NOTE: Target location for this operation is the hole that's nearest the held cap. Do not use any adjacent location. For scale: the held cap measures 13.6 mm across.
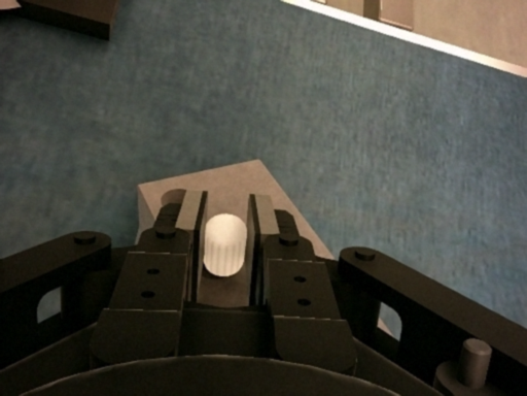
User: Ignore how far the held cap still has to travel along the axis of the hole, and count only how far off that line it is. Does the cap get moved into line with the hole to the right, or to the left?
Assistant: left
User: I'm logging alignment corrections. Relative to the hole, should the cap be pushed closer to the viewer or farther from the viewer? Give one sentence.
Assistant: It should be pushed farther from the viewer.
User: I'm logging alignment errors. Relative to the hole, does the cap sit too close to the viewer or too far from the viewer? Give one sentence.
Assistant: It sits too close to the viewer.
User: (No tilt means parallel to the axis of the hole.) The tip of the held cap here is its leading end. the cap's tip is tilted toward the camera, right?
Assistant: no
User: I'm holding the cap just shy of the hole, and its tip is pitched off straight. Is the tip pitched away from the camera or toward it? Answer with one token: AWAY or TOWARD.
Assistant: AWAY
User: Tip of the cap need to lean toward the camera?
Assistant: Yes
